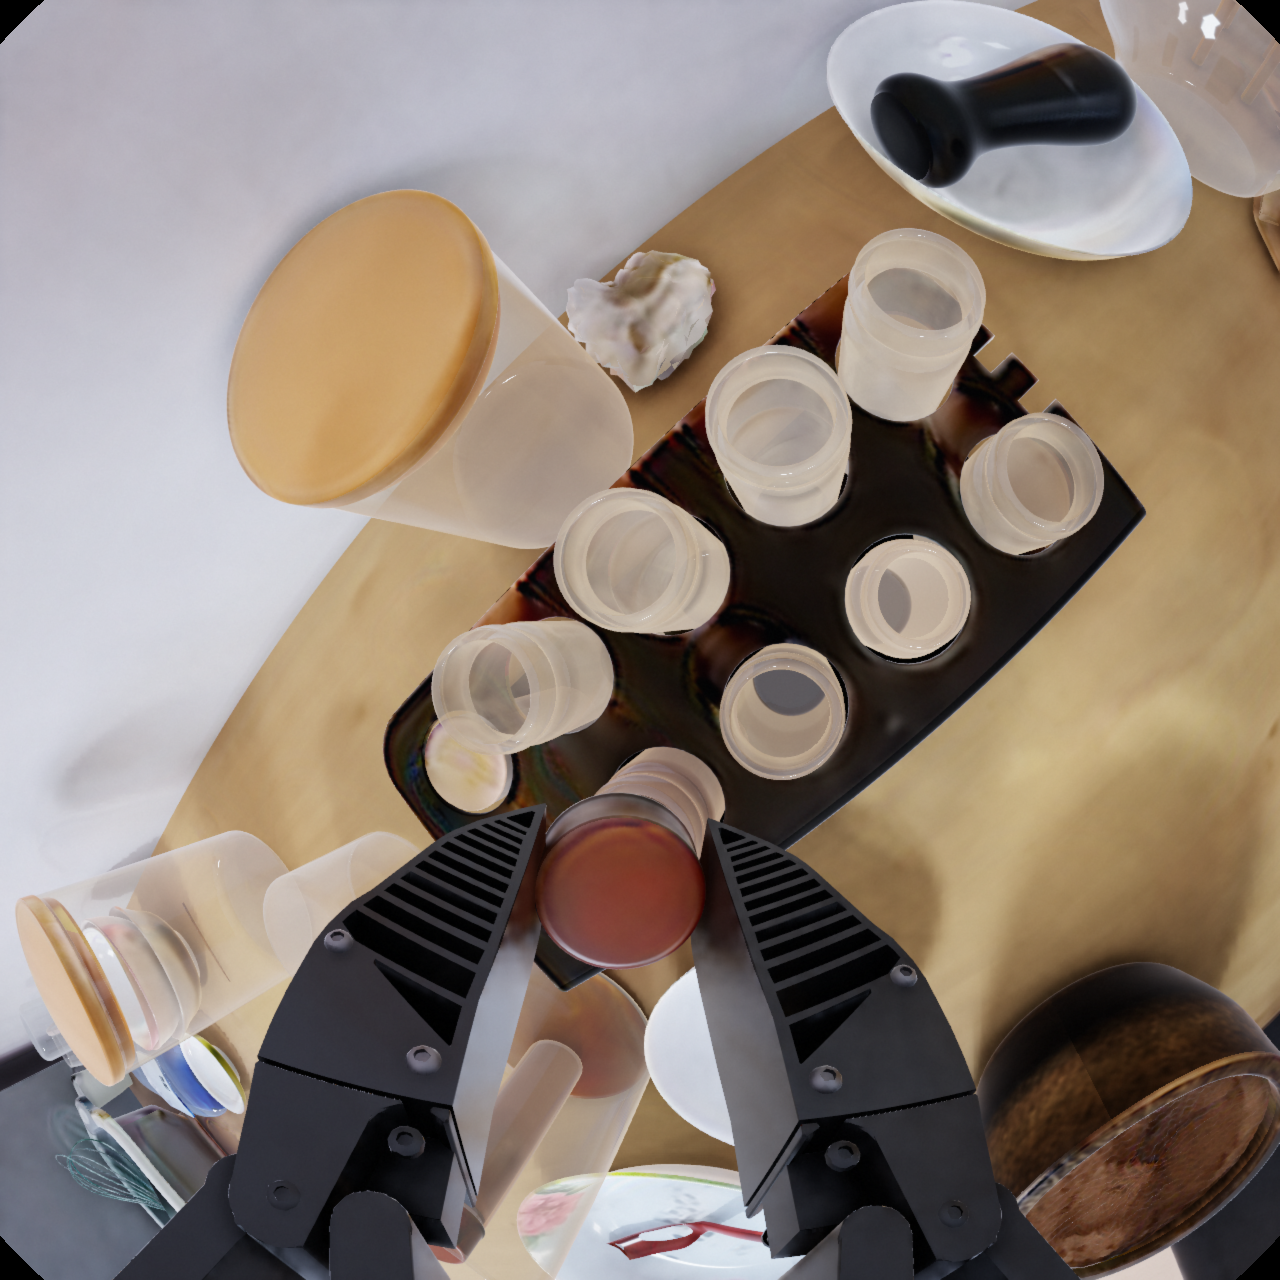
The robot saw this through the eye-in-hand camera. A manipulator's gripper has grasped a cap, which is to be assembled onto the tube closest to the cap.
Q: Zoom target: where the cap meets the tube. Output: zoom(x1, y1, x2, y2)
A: zoom(490, 720, 790, 1020)
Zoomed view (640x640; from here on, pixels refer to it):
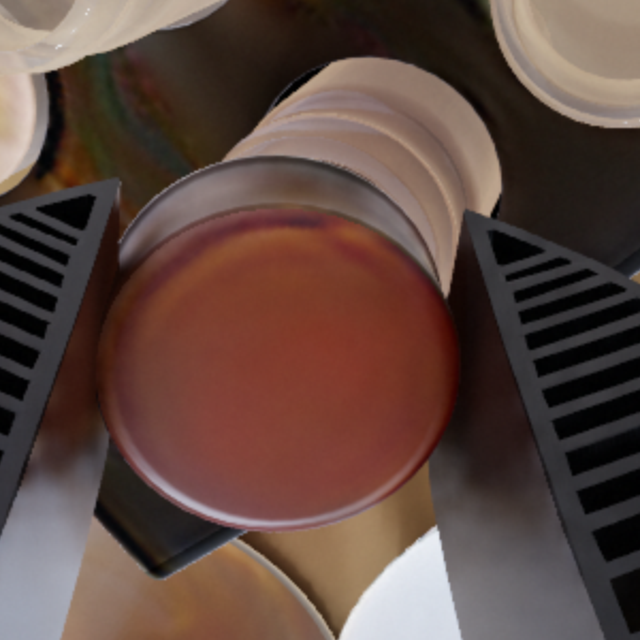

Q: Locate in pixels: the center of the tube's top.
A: (309, 262)

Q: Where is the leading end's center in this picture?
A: (272, 315)

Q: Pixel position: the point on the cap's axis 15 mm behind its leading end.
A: (278, 381)

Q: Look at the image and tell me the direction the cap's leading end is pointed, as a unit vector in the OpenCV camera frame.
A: [-0.07, 0.01, 1.00]

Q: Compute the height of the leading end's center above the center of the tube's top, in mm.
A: 12.8 mm

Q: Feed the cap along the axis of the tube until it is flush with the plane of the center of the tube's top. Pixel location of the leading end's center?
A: (311, 266)

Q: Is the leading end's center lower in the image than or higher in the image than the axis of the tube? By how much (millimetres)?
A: Lower, 0.4 mm

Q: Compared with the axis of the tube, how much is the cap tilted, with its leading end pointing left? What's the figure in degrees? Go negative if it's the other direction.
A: +19

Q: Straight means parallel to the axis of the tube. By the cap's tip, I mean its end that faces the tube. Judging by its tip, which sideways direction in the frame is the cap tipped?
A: Left
